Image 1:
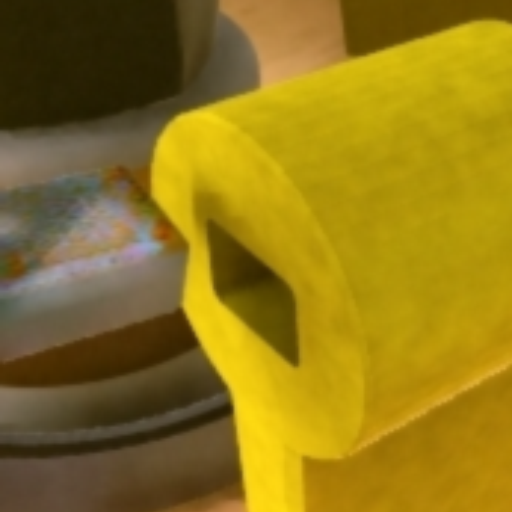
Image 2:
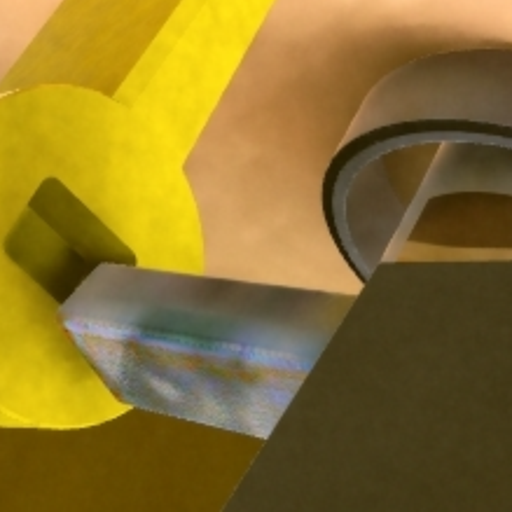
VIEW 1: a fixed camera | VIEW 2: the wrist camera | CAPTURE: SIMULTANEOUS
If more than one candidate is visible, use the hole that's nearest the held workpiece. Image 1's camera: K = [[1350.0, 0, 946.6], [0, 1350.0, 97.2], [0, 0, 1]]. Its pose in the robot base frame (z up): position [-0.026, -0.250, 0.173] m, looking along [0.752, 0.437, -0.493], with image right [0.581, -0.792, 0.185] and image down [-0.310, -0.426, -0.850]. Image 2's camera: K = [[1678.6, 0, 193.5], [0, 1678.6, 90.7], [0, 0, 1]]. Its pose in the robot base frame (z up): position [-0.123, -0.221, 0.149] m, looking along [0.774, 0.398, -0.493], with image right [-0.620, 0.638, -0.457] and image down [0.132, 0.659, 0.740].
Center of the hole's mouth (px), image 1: [252, 292]
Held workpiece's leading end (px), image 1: [157, 234]
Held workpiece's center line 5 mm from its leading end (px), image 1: [100, 249]
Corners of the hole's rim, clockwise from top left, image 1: [204, 212], [294, 289], [300, 373], [213, 295]
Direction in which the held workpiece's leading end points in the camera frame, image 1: [0.60, -0.19, 0.78]
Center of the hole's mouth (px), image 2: [72, 253]
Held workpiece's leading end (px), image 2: [108, 332]
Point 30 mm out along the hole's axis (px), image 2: [250, 235]
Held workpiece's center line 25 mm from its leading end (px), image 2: [257, 360]
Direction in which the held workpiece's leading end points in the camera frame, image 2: [-0.60, 0.01, 0.80]
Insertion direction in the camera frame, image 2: [-0.62, 0.13, 0.77]
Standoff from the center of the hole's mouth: 5.4 mm
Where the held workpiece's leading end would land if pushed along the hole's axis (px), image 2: [79, 333]
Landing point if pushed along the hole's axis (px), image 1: [213, 213]
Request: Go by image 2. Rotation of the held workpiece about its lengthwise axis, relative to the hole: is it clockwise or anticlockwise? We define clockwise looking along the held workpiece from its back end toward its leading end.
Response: Clockwise
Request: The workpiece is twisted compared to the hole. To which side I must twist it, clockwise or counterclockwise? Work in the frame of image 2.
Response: Counterclockwise
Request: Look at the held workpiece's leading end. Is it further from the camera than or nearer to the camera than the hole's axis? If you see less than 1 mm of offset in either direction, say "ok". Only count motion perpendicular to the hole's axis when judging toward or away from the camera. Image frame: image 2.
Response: ok
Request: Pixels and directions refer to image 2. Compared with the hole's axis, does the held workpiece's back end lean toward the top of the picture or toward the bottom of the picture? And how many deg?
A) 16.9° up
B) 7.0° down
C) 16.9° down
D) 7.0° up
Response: B
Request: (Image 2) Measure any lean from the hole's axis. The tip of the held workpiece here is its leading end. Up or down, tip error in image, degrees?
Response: Up 7.0°
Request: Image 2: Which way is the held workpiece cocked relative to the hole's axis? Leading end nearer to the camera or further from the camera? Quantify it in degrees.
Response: Further, 1.9°
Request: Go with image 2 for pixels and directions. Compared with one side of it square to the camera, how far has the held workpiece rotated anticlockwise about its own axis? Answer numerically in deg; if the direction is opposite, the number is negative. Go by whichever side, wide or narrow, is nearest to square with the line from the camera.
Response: -35.8
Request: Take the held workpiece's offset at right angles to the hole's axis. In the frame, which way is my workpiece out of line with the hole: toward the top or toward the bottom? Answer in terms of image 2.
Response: bottom
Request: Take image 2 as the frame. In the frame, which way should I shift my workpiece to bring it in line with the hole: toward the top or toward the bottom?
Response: top
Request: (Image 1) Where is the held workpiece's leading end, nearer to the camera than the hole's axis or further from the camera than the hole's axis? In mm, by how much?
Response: Further, 0.4 mm
